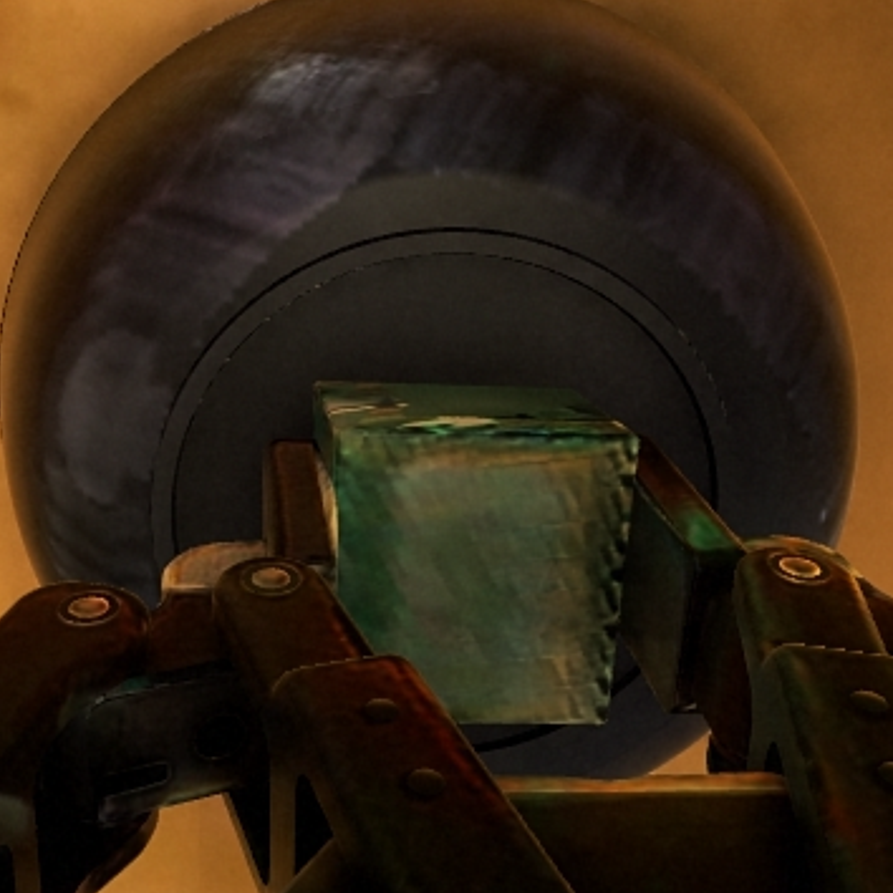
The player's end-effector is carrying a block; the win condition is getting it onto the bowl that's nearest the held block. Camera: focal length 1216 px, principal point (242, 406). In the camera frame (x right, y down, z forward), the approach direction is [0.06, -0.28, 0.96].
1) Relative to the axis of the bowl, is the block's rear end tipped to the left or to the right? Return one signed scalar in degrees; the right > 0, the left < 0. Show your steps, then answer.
Leading end at (434, 512)
20 mm back along its center line: (461, 564)
If it were straight, that would be at (448, 567)
The difference has a component of 13.4 px to the right
At about 7.58 px/mm, that's 13.4 / 7.58 = 1.8 mm
Its rear end leans asin(1.8 / 20) = 5° that way, so its leading end points to the left
Answer: 5
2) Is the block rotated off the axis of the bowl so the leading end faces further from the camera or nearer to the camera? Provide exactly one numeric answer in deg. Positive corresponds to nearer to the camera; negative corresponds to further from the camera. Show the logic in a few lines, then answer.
Leading end at (434, 512)
20 mm back along its center line: (461, 564)
If it were straight, that would be at (448, 567)
The difference has a component of 0.5 px nearer to the camera
At about 6.92 px/mm, that's 0.5 / 6.92 = 0.1 mm
Its rear end leans asin(0.1 / 20) = 0° that way
Answer: 0
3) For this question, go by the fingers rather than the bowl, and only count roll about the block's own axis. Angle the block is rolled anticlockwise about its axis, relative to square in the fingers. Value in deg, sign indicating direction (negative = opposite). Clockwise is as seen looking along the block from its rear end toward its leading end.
-2
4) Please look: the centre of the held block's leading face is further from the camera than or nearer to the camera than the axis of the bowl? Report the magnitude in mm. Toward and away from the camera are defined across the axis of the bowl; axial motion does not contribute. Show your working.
Leading end at (434, 512), bowl at (431, 517)
Gap along the axis ≈ 9.9 mm
Pushed straight on, it lands at (429, 489)
Its miss has a component of 28.3 px nearer to the camera
Scale that way ≈ 5.95 px/mm
Offset = 28.3 / 5.95 = 4.8 mm
Answer: Nearer, 4.8 mm
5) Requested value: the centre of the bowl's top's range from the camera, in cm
19.5 cm
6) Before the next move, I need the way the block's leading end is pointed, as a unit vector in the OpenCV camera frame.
[-0.02, -0.26, 0.97]
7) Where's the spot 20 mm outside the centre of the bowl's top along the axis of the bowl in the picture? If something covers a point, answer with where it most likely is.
(443, 570)
